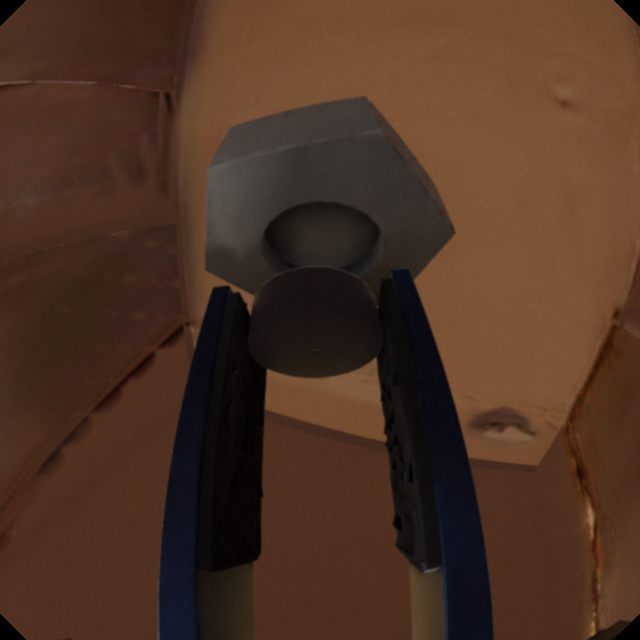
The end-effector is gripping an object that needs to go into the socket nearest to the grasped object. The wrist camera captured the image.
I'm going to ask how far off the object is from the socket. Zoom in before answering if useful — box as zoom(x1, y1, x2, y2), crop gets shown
zoom(190, 160, 460, 430)
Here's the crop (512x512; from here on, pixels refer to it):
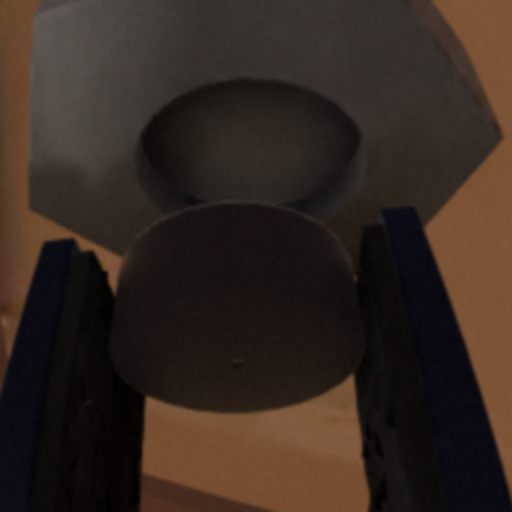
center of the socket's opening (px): [250, 170]
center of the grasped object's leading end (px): [235, 282]
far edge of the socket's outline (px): [249, 239]
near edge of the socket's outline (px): [252, 77]
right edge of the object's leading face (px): [351, 280]
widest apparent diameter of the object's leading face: 234 px
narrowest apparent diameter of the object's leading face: 144 px
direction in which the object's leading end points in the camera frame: [-0.03, -0.82, 0.57]
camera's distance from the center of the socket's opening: 7.9 cm
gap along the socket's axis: 18.5 mm
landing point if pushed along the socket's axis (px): [237, 169]

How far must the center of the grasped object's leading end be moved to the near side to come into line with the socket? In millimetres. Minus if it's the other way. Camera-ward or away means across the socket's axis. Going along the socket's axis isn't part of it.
-0.2

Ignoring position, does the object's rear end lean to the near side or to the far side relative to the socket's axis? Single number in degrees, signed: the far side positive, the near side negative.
-5.1

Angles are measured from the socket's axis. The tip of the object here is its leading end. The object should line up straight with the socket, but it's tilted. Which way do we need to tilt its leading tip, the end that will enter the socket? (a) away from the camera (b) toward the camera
b
